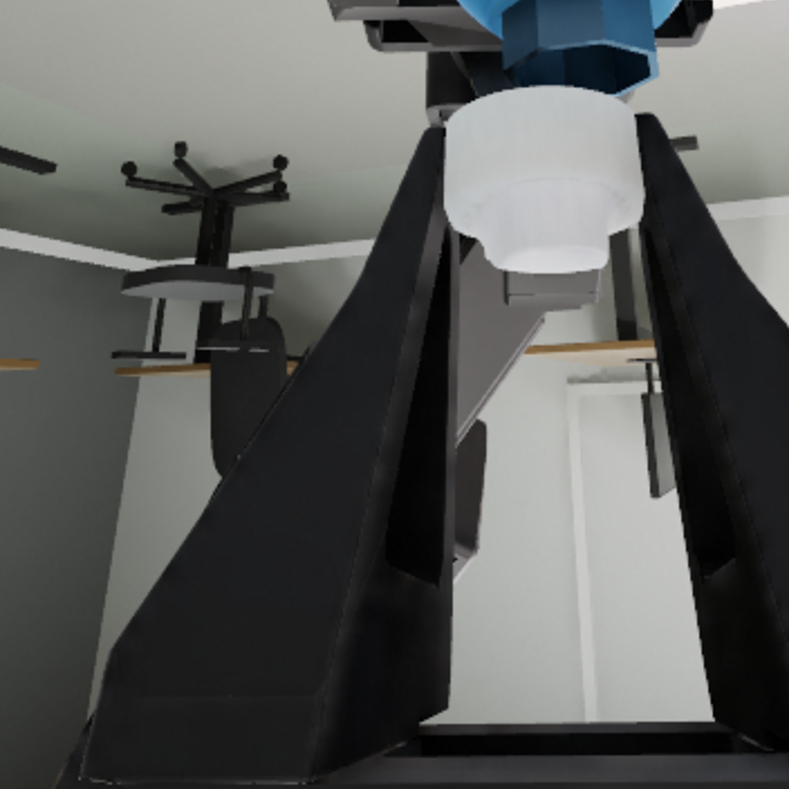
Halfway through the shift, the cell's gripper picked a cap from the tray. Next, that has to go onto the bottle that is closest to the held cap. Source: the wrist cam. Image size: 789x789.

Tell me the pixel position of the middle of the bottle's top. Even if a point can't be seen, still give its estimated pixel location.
(582, 73)
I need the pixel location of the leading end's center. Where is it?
(541, 131)
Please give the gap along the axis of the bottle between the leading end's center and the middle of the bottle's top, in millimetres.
9 mm
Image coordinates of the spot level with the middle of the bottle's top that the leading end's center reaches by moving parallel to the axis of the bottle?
(538, 81)
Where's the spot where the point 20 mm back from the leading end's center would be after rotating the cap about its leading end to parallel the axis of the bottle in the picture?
(547, 255)
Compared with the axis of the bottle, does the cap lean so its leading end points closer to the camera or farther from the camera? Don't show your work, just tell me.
farther
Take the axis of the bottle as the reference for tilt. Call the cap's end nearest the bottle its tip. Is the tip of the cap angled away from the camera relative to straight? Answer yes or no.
yes
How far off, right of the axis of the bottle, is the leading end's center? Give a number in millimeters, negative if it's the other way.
-7
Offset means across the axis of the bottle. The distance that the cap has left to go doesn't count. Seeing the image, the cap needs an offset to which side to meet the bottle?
The right
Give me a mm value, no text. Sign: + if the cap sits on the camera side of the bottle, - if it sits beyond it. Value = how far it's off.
-2
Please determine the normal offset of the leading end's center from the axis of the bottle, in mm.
8 mm
